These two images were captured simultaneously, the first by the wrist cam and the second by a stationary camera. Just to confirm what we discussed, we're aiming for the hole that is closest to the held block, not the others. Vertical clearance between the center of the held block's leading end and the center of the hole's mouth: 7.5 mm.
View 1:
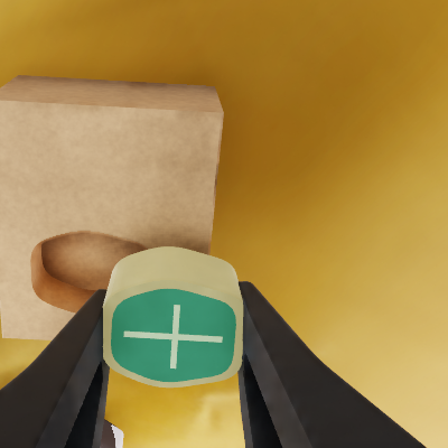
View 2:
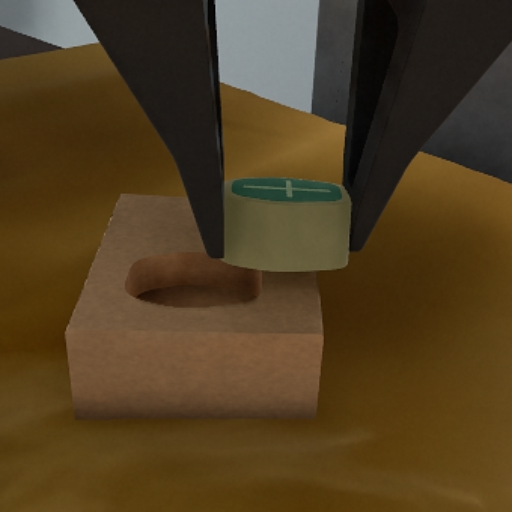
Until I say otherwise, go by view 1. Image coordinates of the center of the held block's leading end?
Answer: [173, 295]
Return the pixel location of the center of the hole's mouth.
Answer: [91, 274]
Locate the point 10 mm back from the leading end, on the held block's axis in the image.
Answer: [173, 319]
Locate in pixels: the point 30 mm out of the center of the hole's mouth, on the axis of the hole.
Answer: [66, 372]
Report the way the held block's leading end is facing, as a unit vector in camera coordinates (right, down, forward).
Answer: [0.01, -0.15, 0.99]
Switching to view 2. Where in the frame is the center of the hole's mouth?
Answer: [195, 278]
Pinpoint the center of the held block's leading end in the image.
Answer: [284, 253]
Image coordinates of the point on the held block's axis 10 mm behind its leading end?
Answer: [286, 214]
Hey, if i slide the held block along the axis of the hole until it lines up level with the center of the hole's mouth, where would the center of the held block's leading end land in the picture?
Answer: [282, 279]
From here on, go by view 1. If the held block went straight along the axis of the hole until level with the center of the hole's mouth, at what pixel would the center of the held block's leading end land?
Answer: [173, 275]
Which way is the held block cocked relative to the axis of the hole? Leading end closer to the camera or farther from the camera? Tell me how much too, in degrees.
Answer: 10° farther
